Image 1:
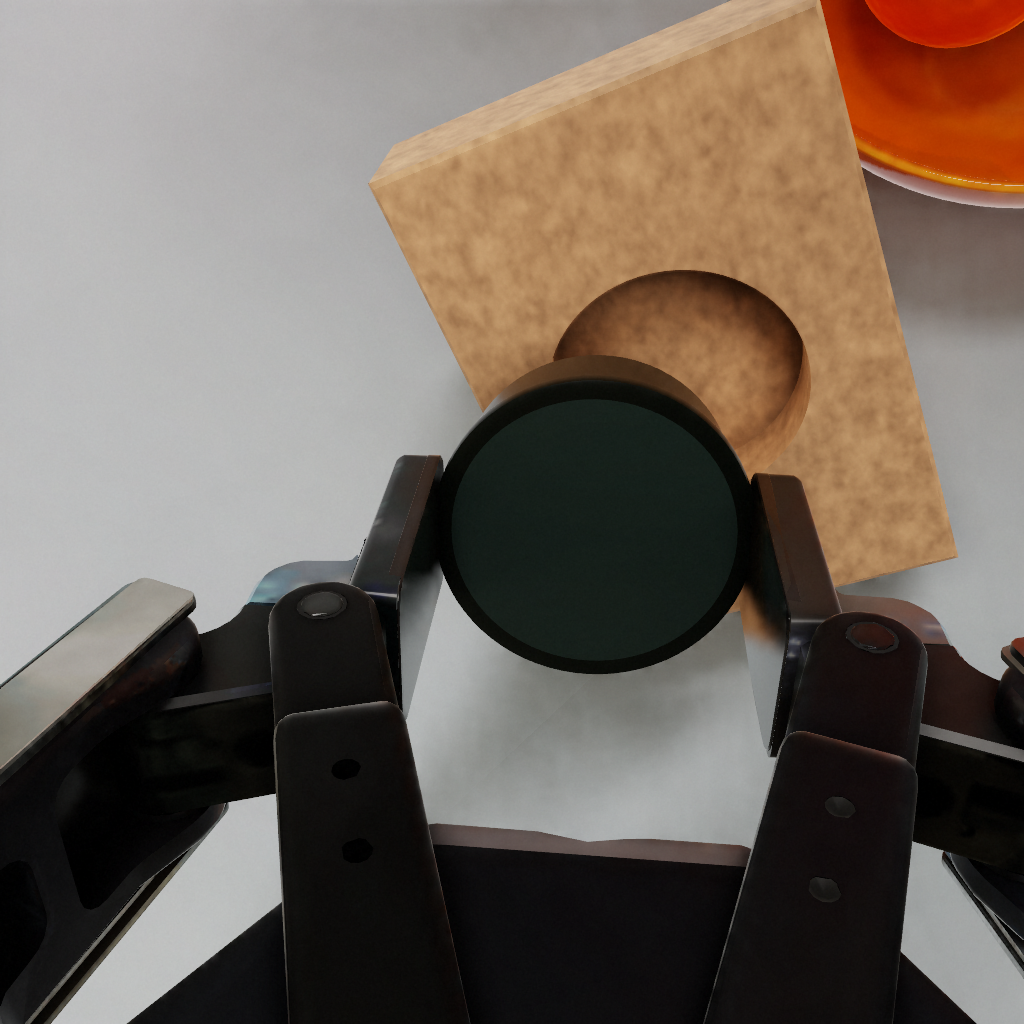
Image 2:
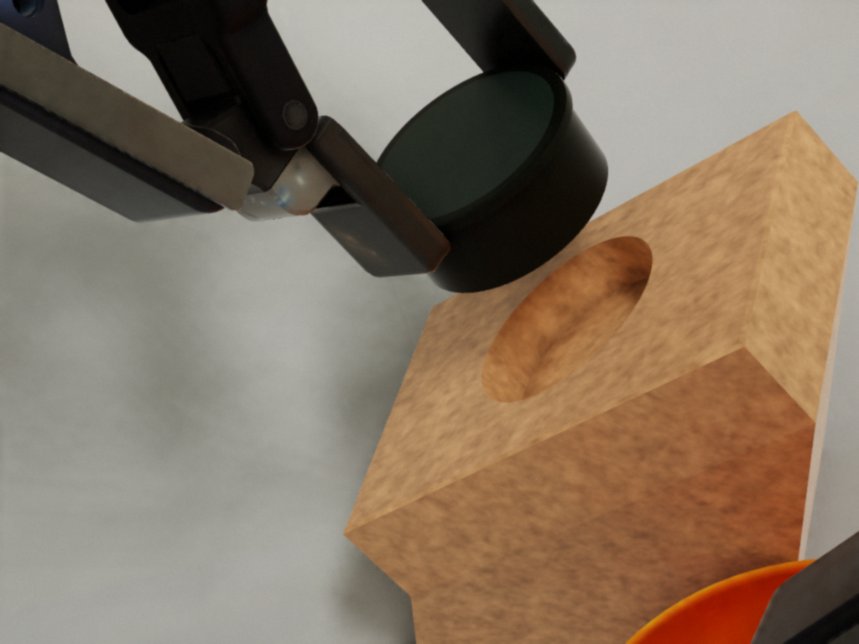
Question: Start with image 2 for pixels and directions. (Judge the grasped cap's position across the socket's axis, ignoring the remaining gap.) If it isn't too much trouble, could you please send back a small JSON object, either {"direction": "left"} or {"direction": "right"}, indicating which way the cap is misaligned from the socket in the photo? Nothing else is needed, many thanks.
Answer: {"direction": "right"}
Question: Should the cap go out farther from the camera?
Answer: No
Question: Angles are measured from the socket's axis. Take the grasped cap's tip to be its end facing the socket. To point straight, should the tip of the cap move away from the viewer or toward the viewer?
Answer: toward
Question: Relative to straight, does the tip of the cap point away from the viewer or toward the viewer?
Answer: away
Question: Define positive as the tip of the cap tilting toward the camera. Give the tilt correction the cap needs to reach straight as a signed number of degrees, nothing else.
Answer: 11.3
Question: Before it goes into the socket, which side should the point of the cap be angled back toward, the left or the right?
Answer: It should be angled back toward the right.
